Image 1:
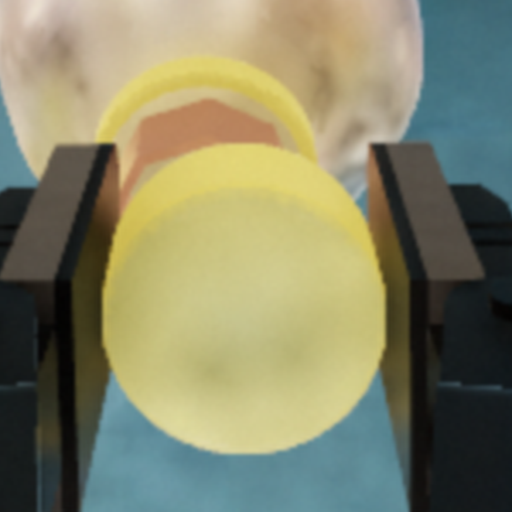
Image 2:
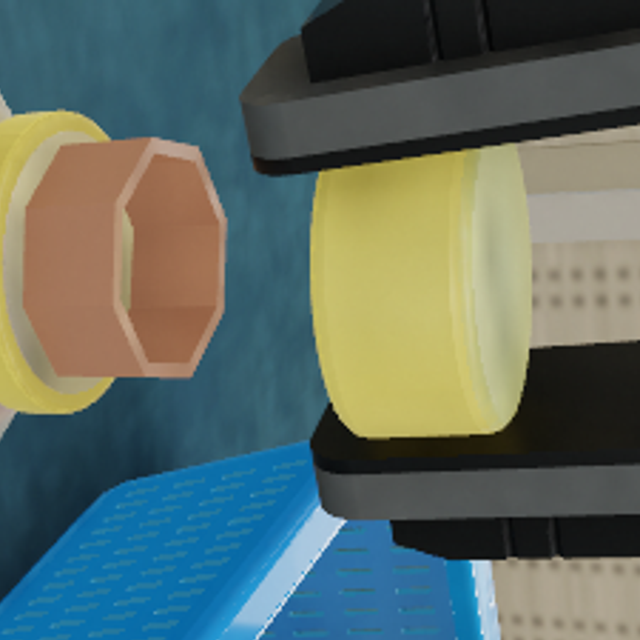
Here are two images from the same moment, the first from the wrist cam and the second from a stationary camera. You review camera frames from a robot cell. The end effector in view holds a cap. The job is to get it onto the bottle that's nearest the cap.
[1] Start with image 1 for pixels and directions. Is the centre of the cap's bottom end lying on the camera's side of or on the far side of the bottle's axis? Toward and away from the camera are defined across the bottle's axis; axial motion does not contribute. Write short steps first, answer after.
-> Image 1: leading end at [242, 265], bottle at [202, 223]
Image 2: leading end at [350, 281], bottle at [171, 260]
Let g be the gap along the axis, d the offset away from image 1's camera, and s the offset to the right in image 1
s ≈ 4.6 mm
In image 1 it looks 4.3 mm out along the axis: 0.54 g + 0.84 d - 0.02 s = 4.3
In image 2 it looks 16.5 mm out along the axis: 0.88 g - 0.44 d + 0.17 s = 16.5
Solving: g = 15.5 mm, d = -4.7 mm
Final answer: camera's side
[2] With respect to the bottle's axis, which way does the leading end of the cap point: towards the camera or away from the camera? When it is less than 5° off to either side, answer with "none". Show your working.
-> Leading end at [242, 265]
10 mm back along its center line: [243, 308]
If it were straight, that would be at [243, 321]
The difference has a component of 12.2 px towards the camera
At about 8.25 px/mm, that's 12.2 / 8.25 = 1.5 mm
Its back end leans asin(1.5 / 10) = 9° that way, so its leading end points away from the camera
Final answer: away
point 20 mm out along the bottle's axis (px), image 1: [199, 326]
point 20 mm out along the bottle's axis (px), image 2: [372, 253]
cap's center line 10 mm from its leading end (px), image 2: [461, 273]
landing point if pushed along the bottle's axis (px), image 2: [201, 285]
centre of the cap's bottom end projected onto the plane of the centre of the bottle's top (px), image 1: [240, 190]
